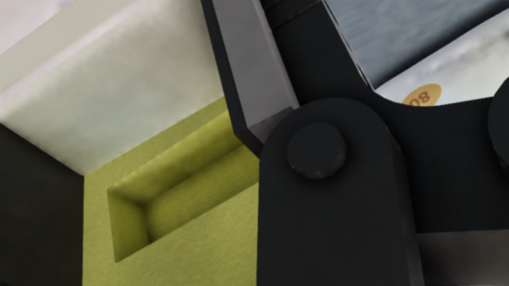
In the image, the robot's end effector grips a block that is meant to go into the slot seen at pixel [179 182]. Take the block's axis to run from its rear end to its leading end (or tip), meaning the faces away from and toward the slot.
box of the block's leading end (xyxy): [86, 19, 273, 180]
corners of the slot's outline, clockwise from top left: (106, 189), (245, 98), (273, 173), (115, 264)
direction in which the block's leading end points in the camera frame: [0.58, 0.53, 0.62]
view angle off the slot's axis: 45°
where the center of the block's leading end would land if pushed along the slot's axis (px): (249, 157)
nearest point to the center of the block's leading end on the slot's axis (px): (94, 134)

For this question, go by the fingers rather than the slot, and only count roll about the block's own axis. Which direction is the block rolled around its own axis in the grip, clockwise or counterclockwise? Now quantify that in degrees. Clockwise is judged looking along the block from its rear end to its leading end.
2° counterclockwise

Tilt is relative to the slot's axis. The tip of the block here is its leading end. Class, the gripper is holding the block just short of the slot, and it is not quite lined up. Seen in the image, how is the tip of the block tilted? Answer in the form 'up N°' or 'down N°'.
down 6°

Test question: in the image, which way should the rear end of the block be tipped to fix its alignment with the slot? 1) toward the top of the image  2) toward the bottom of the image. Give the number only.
2

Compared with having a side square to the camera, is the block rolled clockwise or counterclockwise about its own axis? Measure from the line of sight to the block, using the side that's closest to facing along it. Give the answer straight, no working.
clockwise

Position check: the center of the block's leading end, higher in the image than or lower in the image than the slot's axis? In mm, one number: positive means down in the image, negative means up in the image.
-13.5

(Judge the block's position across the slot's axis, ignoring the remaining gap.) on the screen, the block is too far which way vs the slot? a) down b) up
b

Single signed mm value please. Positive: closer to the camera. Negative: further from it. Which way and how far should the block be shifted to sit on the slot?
-14.7
